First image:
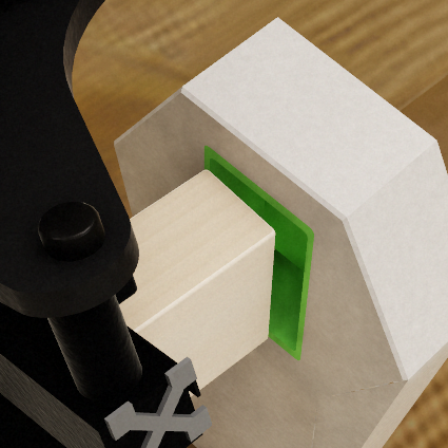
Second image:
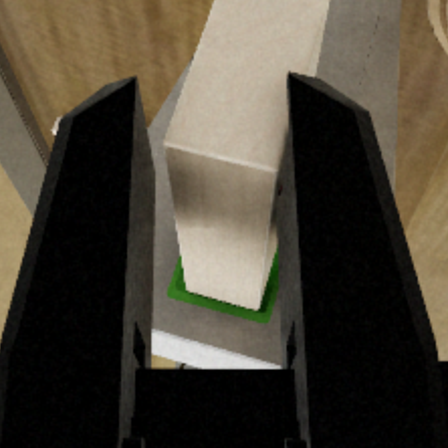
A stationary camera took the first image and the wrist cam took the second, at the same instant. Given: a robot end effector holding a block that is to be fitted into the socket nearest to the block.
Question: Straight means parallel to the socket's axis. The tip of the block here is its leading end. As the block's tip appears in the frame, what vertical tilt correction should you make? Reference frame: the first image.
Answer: Tip tilted up
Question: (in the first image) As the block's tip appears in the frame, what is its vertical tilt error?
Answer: Tip tilted down
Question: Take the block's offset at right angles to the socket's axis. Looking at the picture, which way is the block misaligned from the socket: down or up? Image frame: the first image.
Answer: Up
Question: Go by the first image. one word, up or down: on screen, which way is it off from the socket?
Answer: up
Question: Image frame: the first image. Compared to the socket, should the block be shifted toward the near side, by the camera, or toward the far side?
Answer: Toward the far side, 2.2 mm.
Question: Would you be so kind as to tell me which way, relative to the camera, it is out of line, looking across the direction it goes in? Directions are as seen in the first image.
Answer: Toward the camera
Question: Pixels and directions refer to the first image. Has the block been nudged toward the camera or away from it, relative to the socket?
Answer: Toward it
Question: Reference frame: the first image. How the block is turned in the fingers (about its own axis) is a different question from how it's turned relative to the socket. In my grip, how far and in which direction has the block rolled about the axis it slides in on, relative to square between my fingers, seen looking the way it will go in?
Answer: 17° clockwise
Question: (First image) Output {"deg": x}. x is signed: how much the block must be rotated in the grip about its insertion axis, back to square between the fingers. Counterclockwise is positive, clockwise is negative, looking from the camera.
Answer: {"deg": 17}
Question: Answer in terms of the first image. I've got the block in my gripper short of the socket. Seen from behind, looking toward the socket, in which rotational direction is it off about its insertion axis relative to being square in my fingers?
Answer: Clockwise
